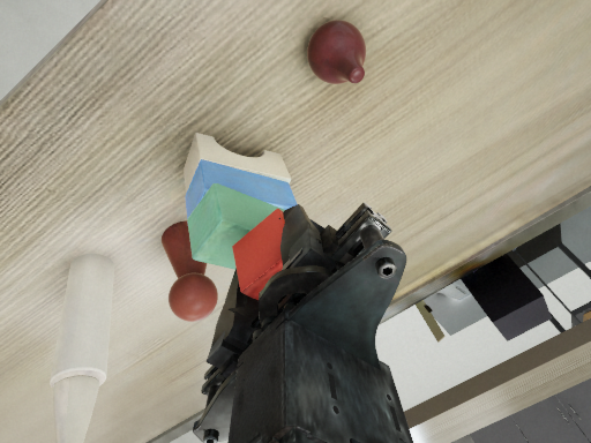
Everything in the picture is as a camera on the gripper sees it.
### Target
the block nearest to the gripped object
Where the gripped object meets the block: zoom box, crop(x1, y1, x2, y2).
crop(170, 80, 430, 340)
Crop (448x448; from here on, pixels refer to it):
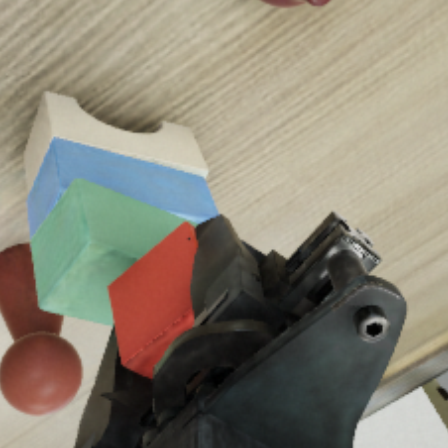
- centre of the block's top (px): (147, 301)
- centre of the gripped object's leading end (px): (180, 277)
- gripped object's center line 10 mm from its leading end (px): (188, 300)
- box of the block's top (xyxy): [36, 241, 246, 349]
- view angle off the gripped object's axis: 42 deg
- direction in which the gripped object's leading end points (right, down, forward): [-0.25, -0.59, 0.76]
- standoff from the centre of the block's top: 5.2 mm
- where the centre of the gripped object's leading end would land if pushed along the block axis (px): (176, 264)
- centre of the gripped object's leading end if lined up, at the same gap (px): (151, 314)

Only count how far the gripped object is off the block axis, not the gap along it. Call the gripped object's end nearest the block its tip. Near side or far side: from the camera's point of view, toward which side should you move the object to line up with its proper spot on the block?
Far side

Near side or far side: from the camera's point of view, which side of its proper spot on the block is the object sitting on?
Near side

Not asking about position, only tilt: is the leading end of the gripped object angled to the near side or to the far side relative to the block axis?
far side

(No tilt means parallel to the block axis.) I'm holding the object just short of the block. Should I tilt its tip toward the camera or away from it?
Toward the camera.

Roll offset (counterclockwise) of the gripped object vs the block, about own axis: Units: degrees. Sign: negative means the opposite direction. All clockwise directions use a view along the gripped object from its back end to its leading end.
-11

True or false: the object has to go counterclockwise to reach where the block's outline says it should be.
True.

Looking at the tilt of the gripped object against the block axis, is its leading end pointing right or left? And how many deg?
0 deg

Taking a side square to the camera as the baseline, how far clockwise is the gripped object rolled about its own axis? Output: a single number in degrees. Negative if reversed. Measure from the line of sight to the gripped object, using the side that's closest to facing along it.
-30

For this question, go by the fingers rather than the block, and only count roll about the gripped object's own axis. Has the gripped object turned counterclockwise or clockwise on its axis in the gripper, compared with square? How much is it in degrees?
clockwise, 9 deg

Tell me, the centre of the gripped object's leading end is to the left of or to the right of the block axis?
right
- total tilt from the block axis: 7 deg
